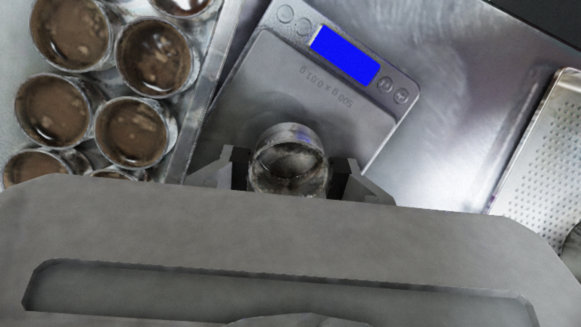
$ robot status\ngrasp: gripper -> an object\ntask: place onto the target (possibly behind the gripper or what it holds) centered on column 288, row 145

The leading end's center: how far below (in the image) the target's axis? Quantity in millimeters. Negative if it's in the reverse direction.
0.8

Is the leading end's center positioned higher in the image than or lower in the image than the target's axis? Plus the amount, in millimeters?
0.8 mm lower

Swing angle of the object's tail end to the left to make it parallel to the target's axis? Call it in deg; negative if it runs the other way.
-1.3

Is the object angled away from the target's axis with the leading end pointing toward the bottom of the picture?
No

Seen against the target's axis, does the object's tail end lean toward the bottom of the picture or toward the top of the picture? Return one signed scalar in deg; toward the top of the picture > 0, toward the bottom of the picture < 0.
-19.8
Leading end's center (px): (289, 151)
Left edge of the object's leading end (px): (255, 151)
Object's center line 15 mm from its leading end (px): (289, 166)
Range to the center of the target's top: 19.8 cm
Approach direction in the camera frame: [-0.04, -0.25, 0.97]
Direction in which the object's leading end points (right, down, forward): [-0.01, -0.56, 0.83]

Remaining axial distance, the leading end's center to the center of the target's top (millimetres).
Can't tell exactly when looking along the axis: about 9 to 29 mm. A side view would settle it.
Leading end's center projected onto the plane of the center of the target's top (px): (288, 146)
